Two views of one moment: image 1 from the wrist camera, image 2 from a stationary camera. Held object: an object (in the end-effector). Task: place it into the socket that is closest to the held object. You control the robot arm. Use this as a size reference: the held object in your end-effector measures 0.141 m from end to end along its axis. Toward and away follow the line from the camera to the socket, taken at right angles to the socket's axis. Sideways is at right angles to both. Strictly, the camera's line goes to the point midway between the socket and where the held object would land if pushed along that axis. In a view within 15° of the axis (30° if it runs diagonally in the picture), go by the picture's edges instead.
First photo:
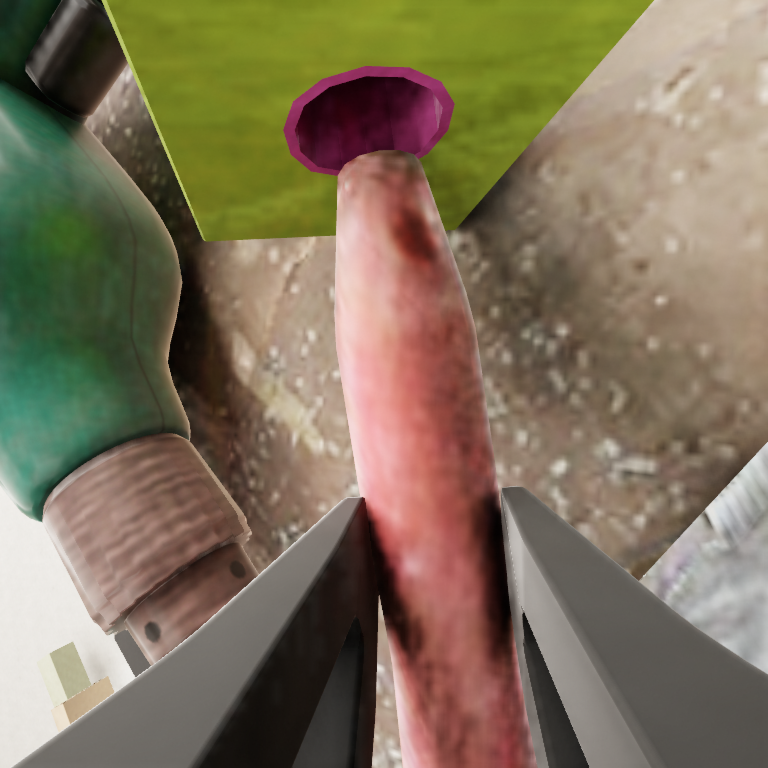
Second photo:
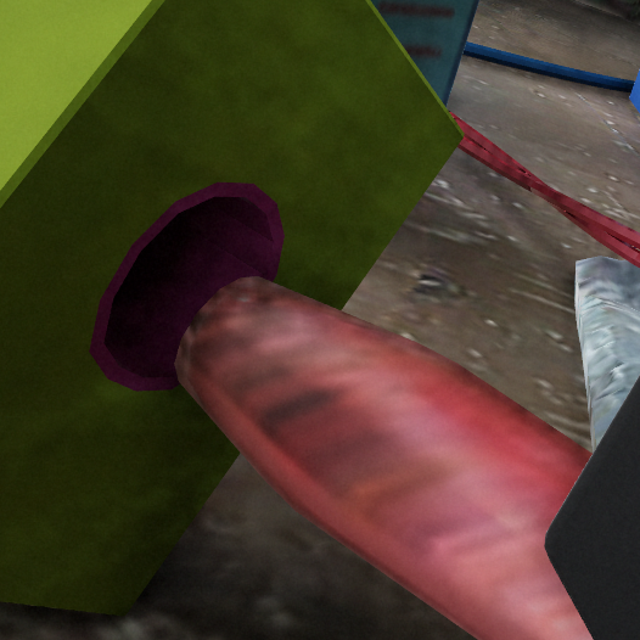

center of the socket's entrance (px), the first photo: (368, 131)
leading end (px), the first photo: (378, 175)
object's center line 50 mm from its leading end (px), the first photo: (427, 516)
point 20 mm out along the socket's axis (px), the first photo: (386, 268)
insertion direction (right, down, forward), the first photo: [-0.13, -0.99, 0.06]
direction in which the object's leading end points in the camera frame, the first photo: [-0.14, -0.99, 0.04]
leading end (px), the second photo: (225, 332)
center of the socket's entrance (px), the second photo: (194, 288)
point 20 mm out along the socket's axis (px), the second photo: (336, 379)
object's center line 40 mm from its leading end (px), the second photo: (523, 535)
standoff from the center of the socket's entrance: 5.3 mm
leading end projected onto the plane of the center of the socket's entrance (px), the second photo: (188, 308)
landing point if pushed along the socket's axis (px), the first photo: (374, 140)
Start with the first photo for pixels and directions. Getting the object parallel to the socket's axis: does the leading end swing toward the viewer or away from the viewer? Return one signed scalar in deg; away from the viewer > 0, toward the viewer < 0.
1
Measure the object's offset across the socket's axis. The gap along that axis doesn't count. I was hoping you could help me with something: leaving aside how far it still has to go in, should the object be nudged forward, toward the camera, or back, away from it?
forward
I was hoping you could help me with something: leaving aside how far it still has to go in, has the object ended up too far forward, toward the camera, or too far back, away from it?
back
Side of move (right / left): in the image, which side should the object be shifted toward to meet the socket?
Left
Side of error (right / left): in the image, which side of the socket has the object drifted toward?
Right
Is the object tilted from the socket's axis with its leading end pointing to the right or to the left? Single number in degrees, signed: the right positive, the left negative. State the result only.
-1
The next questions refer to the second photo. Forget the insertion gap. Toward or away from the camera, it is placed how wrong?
Too far away from the camera
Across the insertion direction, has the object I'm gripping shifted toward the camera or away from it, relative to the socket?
It has shifted away from the camera.
